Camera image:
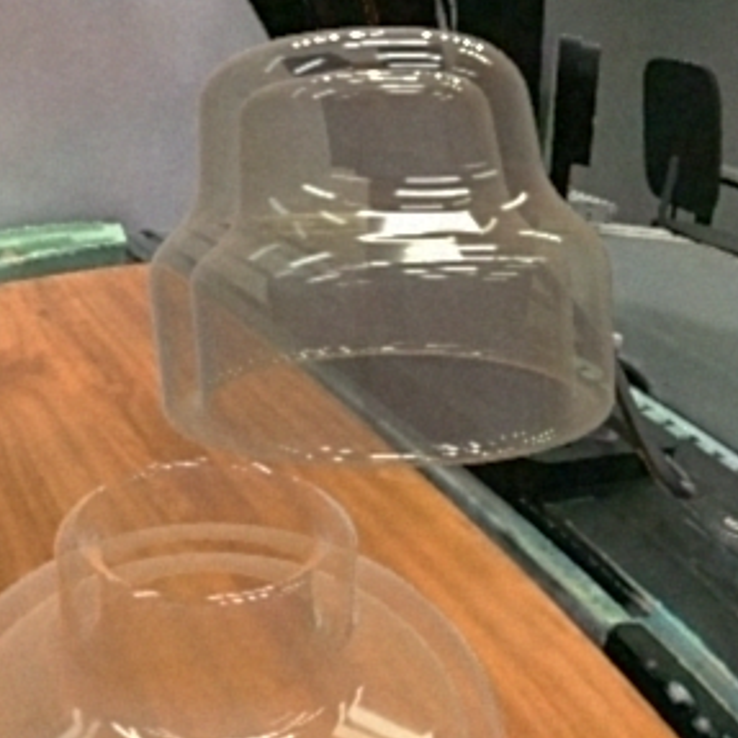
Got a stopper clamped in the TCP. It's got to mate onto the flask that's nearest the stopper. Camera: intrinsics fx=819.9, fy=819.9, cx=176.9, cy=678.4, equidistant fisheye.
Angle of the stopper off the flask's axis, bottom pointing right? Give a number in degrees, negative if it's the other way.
7

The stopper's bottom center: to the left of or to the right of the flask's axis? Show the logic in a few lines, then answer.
Bottom at (388, 396), flask at (205, 519)
Gap along the axis ≈ 15.4 mm
Pushed straight on, it lands at (372, 543)
Its miss has a component of 168.7 px right
Scale that way ≈ 10.19 px/mm
Offset = 168.7 / 10.19 = 16.6 mm
Answer: right

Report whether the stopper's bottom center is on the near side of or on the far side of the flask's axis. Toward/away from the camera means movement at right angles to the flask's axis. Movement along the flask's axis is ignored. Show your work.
Bottom at (388, 396), flask at (205, 519)
Gap along the axis ≈ 15.4 mm
Pushed straight on, it lands at (372, 543)
Its miss has a component of 14.4 px to the near side
Scale that way ≈ 5.39 px/mm
Offset = 14.4 / 5.39 = 2.7 mm
Answer: near side

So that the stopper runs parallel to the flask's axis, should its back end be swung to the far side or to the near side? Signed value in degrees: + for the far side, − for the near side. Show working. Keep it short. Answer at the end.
If it were straight, the stopper would be seen about 68° from end-on
It's seen about 75° from end-on
Its back end leans 75 - 68 = 7° to the far side, so its bottom points to the near side
Answer: -7

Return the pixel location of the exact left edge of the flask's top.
(62, 515)

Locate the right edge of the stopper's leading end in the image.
(600, 392)

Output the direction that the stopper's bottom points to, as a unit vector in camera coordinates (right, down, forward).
[0.14, 0.82, 0.55]

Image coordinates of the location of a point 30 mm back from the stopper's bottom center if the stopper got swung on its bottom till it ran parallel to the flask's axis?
(409, 47)
